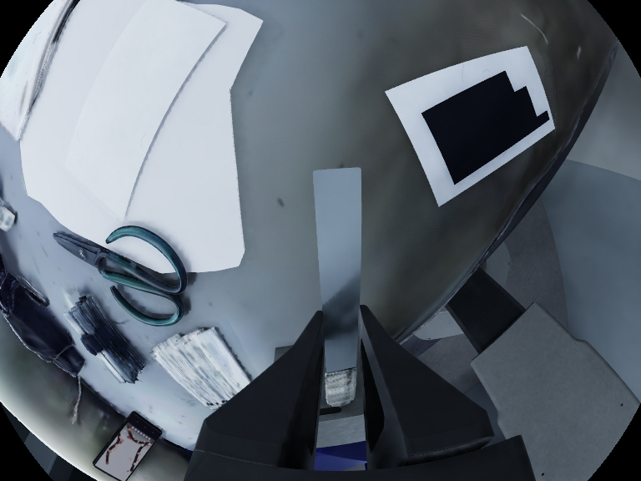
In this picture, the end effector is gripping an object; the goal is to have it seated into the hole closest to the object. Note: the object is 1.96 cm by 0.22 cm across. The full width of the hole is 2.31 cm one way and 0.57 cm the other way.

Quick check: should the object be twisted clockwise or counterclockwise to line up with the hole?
clockwise
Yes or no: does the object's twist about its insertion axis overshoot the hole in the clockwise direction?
No
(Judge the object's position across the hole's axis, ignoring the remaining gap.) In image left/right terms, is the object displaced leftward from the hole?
No
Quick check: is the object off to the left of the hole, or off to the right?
It's off to the right.
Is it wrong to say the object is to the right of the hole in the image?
No
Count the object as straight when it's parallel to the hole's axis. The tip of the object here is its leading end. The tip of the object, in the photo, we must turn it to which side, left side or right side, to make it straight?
right
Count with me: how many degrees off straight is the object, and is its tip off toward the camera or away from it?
3.3 degrees, away from the camera.
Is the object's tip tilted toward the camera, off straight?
No.
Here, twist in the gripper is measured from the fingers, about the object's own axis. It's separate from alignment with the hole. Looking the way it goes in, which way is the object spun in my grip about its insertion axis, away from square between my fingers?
Counterclockwise
